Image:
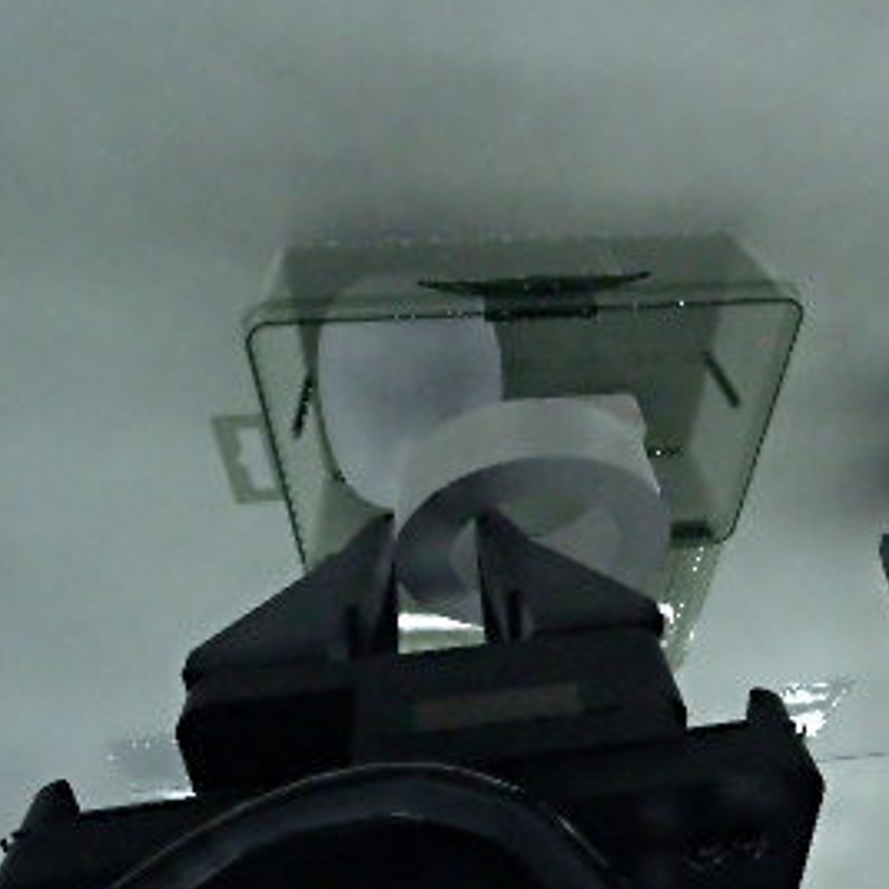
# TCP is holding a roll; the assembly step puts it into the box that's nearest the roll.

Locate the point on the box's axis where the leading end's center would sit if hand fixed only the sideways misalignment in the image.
[552, 546]
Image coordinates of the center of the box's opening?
[533, 455]
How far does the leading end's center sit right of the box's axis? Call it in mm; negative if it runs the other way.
-4.4
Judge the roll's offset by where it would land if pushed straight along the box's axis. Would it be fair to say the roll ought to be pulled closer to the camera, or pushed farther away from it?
pushed
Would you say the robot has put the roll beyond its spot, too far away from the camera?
No
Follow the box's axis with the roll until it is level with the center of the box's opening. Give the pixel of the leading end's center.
[509, 399]
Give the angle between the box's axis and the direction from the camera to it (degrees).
46°
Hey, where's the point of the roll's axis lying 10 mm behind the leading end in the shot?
[530, 518]
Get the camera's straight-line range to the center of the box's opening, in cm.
24.5 cm
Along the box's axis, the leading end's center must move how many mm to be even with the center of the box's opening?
37.6 mm
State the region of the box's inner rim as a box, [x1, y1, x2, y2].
[245, 301, 804, 582]
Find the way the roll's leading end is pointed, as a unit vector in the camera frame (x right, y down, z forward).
[-0.16, -0.59, 0.79]
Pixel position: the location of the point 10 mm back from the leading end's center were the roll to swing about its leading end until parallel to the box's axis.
[530, 519]
